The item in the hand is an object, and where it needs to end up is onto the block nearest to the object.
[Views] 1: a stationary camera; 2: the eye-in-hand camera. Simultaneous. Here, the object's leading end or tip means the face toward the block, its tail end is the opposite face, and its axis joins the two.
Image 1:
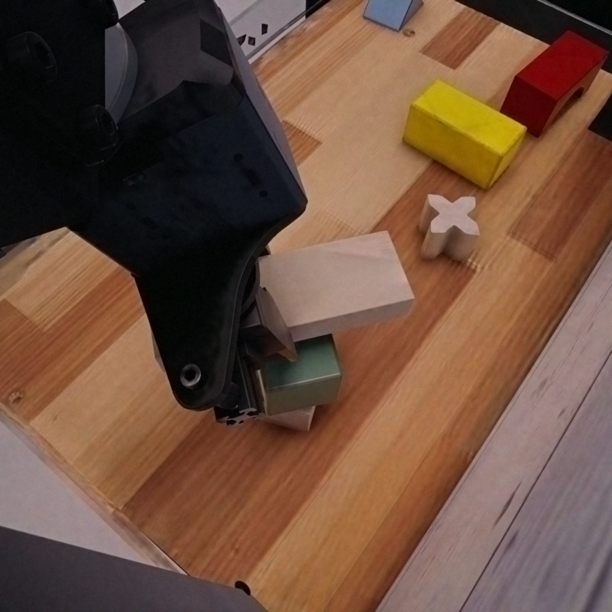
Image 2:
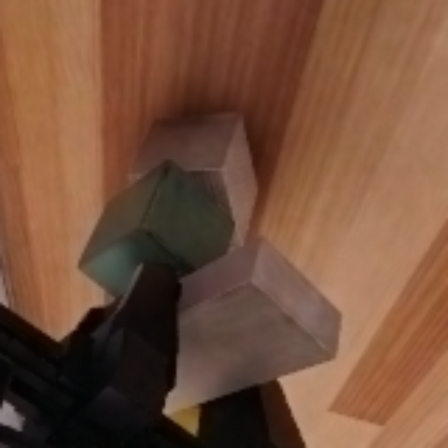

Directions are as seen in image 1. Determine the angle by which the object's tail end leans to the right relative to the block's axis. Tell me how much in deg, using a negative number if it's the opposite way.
0

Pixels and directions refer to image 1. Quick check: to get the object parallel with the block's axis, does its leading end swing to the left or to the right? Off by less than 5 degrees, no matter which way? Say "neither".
neither

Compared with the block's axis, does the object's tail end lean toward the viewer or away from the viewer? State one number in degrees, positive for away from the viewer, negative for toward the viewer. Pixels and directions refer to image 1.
-1

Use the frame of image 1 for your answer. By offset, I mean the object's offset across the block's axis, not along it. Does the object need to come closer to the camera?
Yes.

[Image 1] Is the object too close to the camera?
No.

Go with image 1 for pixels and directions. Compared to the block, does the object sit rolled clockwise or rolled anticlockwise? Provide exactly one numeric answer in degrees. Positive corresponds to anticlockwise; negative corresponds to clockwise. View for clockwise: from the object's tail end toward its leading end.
+1

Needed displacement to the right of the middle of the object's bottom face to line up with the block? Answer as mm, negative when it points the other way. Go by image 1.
+6.0

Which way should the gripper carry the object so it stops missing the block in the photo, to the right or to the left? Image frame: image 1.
It should carry it to the right.
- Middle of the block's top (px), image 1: (296,349)
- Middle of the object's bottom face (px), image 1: (279,307)
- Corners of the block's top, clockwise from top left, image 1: (248,323), (325,307), (345,376), (264,394)
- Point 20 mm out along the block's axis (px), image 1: (296,325)
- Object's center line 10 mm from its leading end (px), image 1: (279,294)
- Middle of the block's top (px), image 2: (144,281)
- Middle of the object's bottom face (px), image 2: (175,334)
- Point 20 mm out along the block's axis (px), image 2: (122,338)
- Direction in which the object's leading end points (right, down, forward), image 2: [0.22, -0.78, 0.59]
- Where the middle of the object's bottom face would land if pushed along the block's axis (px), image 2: (185,304)
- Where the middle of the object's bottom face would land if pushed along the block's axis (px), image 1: (280,321)

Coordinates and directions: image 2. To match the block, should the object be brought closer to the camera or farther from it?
Closer

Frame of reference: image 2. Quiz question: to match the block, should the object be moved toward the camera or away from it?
Toward it
